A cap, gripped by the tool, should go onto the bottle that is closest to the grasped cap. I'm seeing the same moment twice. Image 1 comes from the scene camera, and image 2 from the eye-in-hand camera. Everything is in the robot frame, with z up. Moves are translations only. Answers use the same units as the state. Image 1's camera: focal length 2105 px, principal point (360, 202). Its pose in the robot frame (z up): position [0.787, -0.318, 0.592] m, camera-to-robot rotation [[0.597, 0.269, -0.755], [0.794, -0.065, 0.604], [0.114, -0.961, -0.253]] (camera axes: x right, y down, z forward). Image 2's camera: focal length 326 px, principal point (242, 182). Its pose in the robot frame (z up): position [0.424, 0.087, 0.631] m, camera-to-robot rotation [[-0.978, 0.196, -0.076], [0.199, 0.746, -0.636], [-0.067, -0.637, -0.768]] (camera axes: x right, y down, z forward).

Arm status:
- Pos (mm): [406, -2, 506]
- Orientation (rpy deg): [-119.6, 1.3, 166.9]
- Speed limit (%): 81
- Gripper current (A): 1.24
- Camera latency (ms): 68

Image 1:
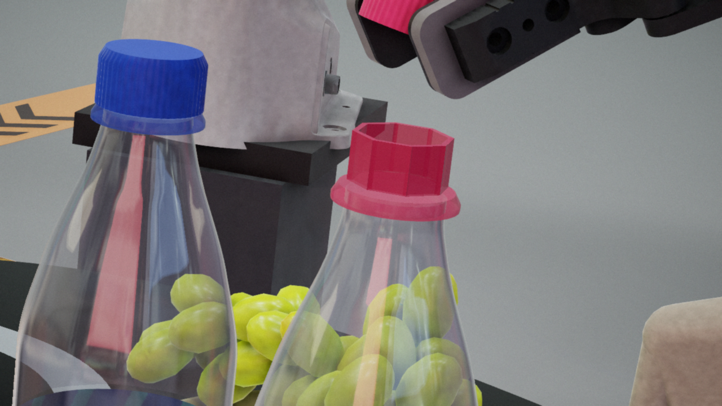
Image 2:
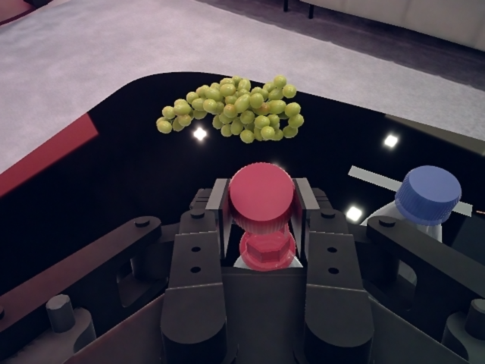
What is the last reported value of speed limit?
81%

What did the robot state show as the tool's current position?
[406, -2, 506]

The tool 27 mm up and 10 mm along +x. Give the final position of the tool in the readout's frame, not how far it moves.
[416, -2, 533]

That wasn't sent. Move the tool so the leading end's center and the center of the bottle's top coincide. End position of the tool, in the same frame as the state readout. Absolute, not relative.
[404, -1, 481]
